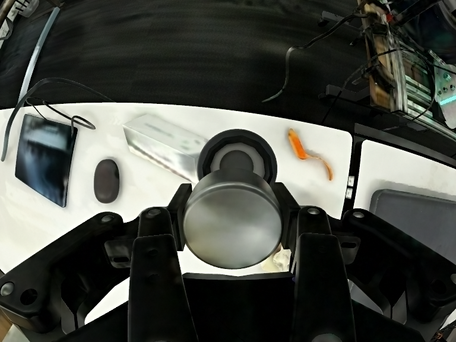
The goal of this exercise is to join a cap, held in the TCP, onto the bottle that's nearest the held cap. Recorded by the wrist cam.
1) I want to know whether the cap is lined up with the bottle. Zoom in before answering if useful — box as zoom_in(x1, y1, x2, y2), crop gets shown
zoom_in(140, 130, 340, 330)
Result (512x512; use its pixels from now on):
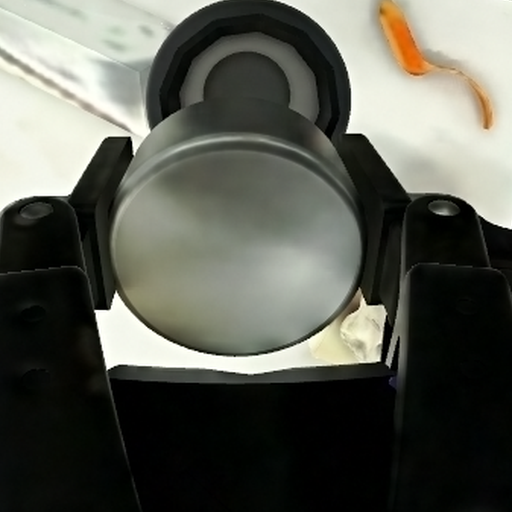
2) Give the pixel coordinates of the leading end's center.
(236, 204)
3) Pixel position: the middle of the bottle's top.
(249, 104)
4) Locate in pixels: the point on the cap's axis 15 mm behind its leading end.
(235, 239)
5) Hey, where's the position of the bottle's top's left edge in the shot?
(158, 103)
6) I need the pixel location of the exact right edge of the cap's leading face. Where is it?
(347, 203)
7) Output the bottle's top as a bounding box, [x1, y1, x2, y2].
[159, 14, 339, 193]
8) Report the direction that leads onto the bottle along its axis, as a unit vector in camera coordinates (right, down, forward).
[0.04, -0.03, 1.00]
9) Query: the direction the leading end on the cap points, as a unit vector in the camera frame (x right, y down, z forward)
[0.03, -0.27, 0.96]
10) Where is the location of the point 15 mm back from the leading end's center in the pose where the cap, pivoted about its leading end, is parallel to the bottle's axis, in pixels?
(235, 221)
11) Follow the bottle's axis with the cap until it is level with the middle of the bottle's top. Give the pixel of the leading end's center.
(237, 194)
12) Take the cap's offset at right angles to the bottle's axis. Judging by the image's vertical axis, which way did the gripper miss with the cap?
Down
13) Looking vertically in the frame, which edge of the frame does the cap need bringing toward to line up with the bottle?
The top edge
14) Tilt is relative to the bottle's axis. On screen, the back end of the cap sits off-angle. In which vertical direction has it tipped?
Down
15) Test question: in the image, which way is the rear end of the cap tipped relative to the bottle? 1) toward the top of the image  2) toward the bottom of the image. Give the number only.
2
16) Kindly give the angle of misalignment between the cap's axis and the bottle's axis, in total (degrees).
14
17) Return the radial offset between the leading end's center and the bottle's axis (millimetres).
22.2
